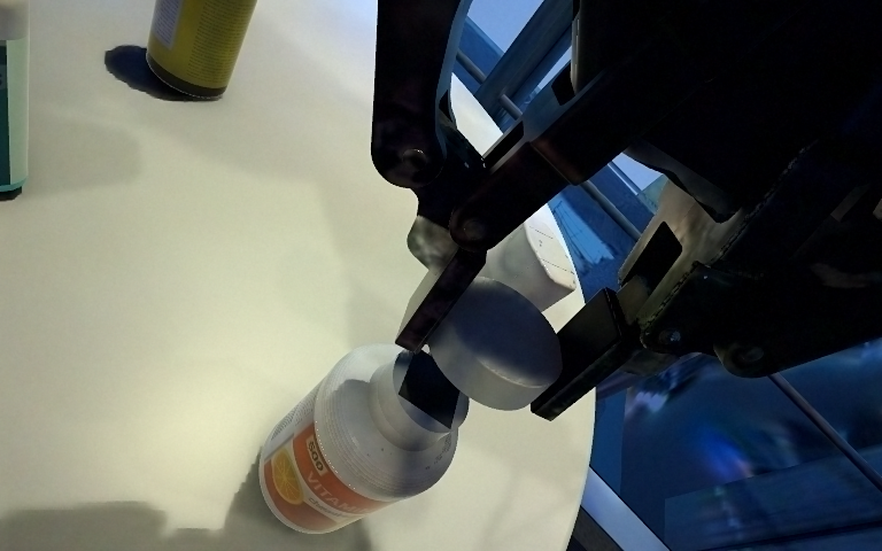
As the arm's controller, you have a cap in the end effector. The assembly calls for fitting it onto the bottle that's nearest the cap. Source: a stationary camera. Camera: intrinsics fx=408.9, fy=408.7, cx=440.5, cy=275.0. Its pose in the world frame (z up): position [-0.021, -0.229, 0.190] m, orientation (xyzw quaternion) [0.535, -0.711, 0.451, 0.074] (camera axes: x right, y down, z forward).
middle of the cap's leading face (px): [484, 350]
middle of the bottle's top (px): [433, 386]
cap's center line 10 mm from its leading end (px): [503, 329]
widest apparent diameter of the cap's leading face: 134 px
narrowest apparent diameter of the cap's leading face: 83 px
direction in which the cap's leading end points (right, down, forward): [-0.46, 0.69, 0.56]
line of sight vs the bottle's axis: 44 degrees
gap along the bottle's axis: 25 mm
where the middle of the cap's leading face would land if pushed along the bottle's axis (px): [436, 384]

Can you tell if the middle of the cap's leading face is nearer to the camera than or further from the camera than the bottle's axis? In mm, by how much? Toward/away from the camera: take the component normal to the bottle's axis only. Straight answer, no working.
2 mm further

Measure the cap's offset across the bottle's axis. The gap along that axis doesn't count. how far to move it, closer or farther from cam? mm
closer, 2 mm

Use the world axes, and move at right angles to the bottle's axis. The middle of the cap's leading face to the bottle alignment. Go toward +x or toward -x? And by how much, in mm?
0 mm

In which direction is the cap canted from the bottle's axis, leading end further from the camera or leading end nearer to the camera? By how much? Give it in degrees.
2 degrees further

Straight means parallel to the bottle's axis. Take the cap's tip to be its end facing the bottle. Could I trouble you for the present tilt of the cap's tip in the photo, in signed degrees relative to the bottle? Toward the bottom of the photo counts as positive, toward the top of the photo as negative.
+10°

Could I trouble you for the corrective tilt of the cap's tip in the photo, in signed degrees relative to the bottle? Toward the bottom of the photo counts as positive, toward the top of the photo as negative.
-10°

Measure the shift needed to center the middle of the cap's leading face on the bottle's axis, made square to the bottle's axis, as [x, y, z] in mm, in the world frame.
[-0.3, 1.7, 0.0]

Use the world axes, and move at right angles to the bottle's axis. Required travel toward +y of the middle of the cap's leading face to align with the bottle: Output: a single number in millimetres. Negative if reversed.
2
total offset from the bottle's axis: 2 mm
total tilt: 10 degrees
